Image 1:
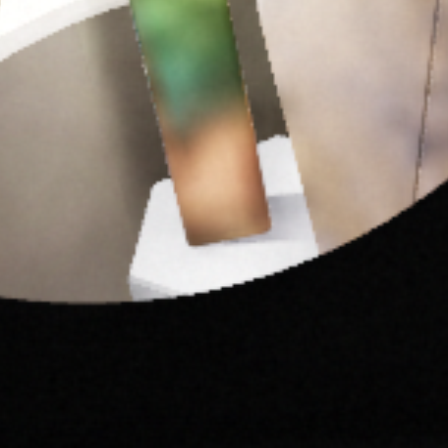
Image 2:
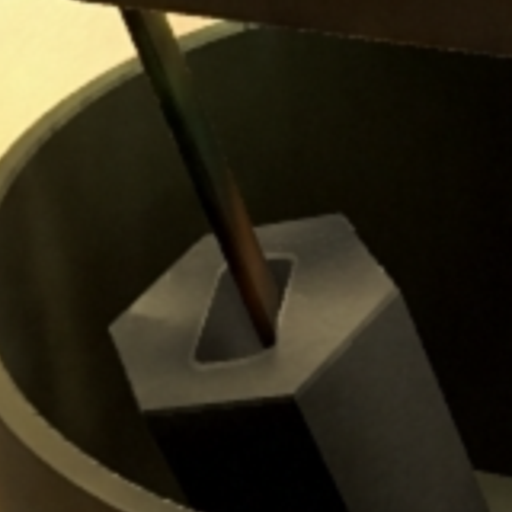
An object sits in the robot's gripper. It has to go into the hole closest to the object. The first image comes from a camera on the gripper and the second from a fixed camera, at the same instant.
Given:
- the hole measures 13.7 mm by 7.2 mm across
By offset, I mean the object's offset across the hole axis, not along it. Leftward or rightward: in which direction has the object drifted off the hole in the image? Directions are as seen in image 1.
Leftward

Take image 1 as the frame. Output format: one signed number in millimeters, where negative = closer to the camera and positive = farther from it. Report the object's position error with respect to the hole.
-3

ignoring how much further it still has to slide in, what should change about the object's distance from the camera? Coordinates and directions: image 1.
make it farther

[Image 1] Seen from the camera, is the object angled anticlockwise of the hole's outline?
Yes

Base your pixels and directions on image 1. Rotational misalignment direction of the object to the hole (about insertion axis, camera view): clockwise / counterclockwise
counterclockwise

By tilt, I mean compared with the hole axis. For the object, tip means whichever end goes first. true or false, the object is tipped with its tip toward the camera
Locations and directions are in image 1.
false

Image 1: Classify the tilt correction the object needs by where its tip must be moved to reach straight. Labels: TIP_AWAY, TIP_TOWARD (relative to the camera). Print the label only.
TIP_TOWARD
